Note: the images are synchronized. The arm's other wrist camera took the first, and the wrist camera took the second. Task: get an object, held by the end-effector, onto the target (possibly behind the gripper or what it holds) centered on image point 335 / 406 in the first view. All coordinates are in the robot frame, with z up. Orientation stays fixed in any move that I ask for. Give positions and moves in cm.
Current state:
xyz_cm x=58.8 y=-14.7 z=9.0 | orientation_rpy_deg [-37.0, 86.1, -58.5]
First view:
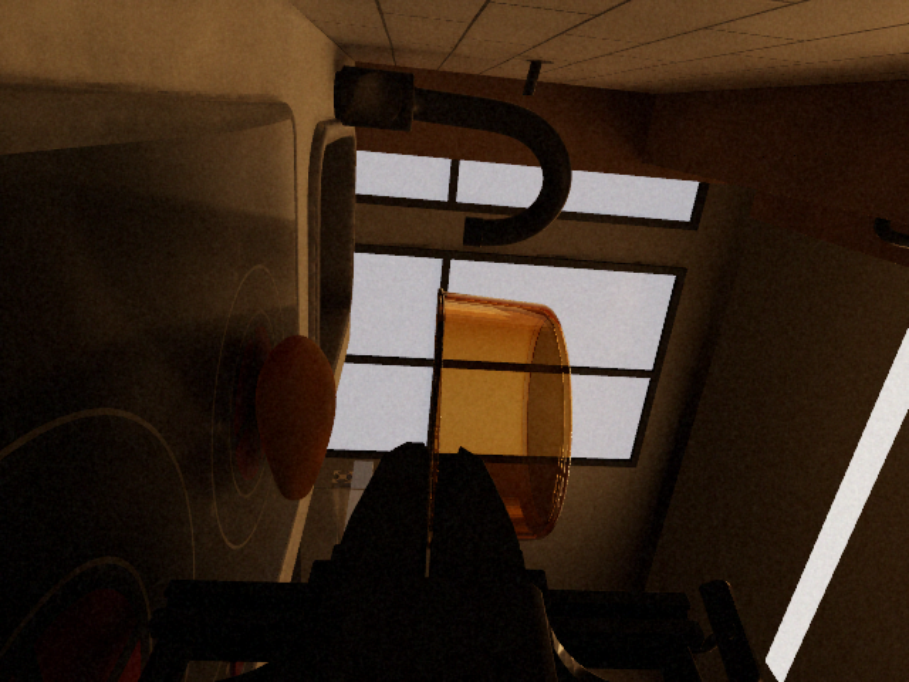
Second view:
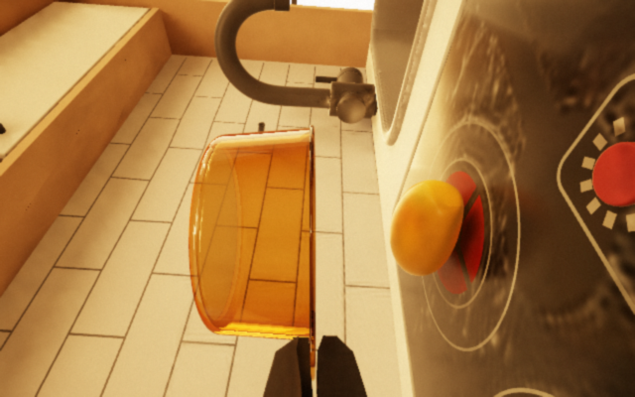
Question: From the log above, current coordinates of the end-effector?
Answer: x=58.8 y=-14.7 z=9.0

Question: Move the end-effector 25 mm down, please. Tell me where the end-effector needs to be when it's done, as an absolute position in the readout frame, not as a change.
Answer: x=58.8 y=-14.7 z=6.5

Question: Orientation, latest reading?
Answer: [-37.0, 86.1, -58.5]
